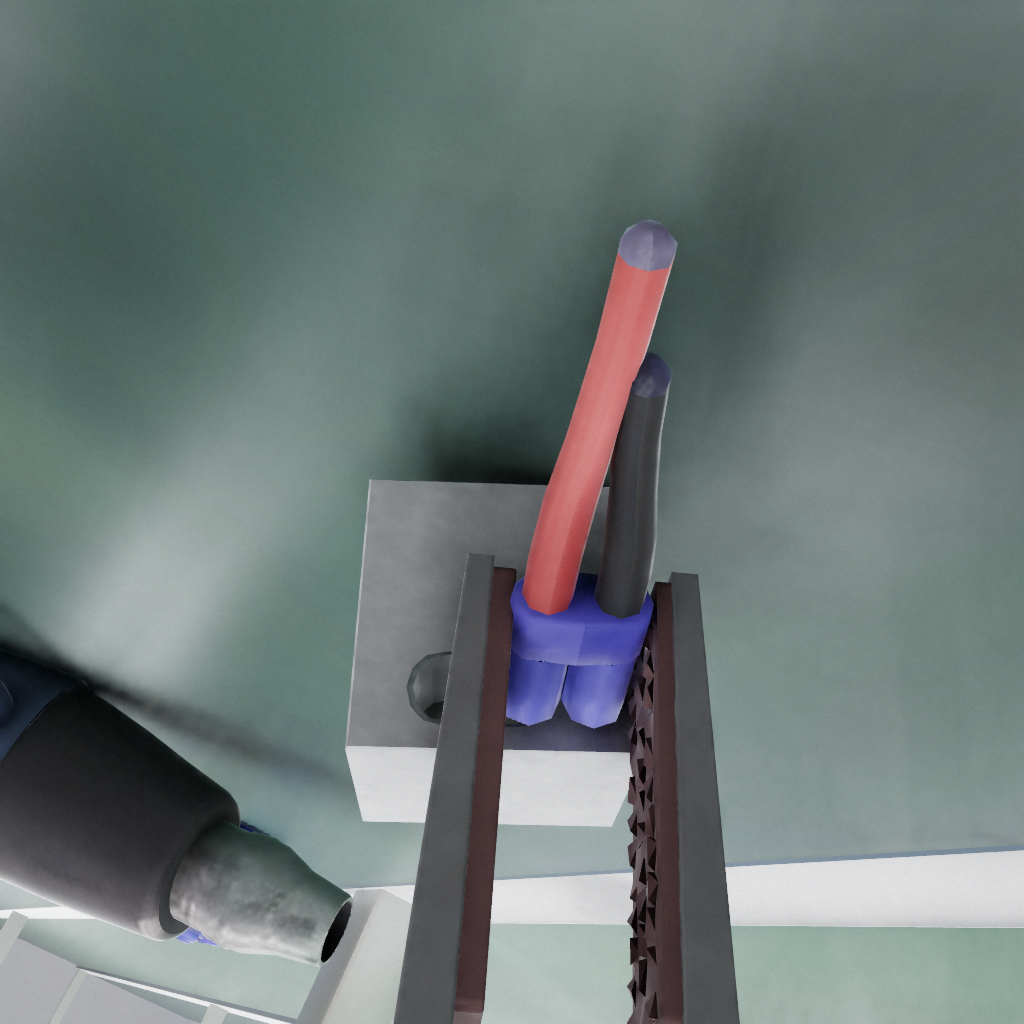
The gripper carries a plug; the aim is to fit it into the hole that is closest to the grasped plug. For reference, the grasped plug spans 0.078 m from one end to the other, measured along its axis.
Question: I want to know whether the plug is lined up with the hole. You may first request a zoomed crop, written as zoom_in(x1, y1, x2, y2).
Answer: zoom_in(310, 400, 760, 850)
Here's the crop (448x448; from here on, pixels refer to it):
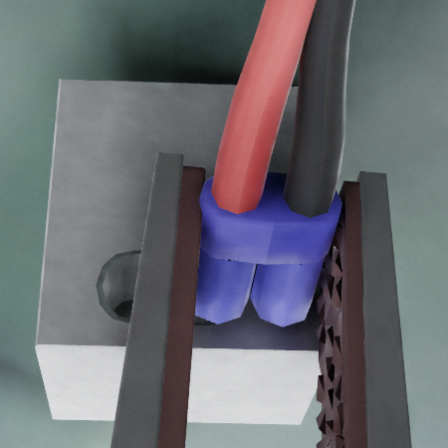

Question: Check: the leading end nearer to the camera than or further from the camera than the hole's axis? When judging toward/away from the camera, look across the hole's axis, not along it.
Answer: nearer

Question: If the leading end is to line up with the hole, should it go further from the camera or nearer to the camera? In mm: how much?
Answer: further, 1.0 mm

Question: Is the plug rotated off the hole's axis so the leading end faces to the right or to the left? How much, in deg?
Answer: left, 1°

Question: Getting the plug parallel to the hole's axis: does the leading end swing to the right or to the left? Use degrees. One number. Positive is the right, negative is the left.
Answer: 1

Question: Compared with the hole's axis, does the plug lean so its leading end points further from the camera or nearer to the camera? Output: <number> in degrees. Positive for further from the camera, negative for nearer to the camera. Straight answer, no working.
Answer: -12

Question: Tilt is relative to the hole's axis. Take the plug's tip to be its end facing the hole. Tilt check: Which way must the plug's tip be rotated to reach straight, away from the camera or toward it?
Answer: The tip must be rotated 12° away from the camera.

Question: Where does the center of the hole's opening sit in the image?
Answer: x=170, y=287

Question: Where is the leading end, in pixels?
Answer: x=248, y=301

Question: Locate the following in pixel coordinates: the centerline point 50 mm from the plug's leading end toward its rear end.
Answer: x=305, y=50

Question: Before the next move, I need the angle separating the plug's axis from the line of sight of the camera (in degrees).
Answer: 34°

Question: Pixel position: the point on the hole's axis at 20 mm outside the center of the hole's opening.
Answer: x=174, y=228

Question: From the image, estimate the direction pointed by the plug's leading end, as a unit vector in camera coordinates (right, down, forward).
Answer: [-0.09, 0.68, 0.73]

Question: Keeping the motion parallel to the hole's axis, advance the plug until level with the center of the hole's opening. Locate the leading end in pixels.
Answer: x=247, y=305

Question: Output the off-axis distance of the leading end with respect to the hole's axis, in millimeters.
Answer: 11.5 mm
